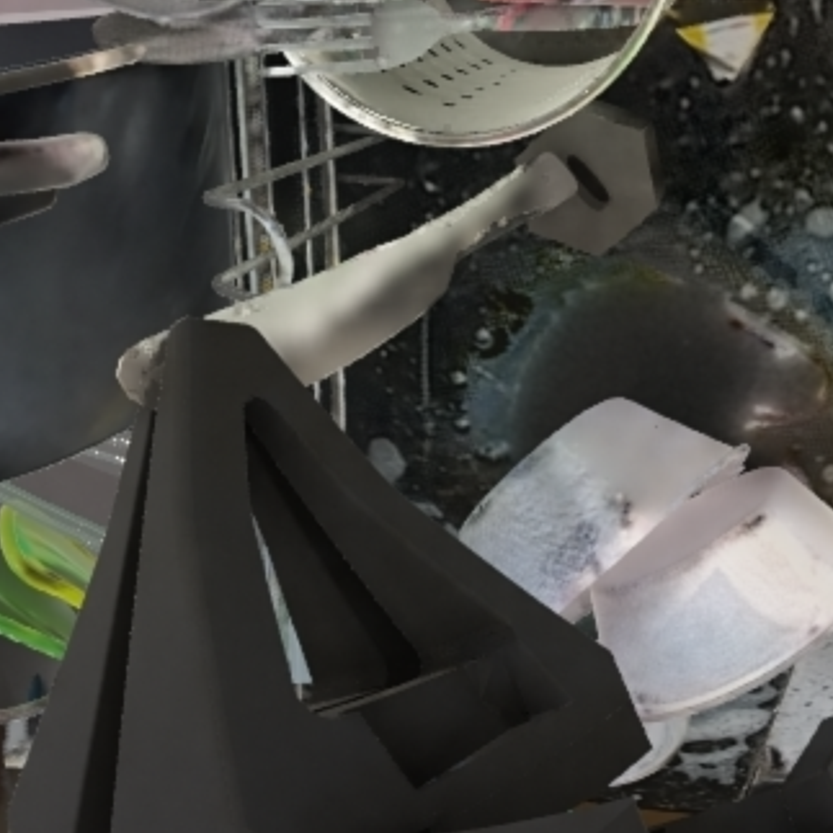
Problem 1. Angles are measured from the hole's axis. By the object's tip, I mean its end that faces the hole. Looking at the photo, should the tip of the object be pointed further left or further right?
It should be pointed further left.

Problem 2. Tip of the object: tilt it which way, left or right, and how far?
3° to the left

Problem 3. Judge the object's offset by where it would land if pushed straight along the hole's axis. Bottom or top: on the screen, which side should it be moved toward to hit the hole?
bottom

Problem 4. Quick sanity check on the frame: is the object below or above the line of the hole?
Above

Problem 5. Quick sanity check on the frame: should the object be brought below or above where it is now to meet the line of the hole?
Below

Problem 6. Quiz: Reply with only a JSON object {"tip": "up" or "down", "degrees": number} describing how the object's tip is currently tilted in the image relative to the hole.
{"tip": "down", "degrees": 2}

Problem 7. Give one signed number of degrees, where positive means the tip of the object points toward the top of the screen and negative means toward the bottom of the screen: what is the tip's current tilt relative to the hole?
-2

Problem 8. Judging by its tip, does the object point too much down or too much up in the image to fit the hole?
down

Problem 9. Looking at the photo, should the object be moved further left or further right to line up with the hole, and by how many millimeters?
Further right, 5.8 mm
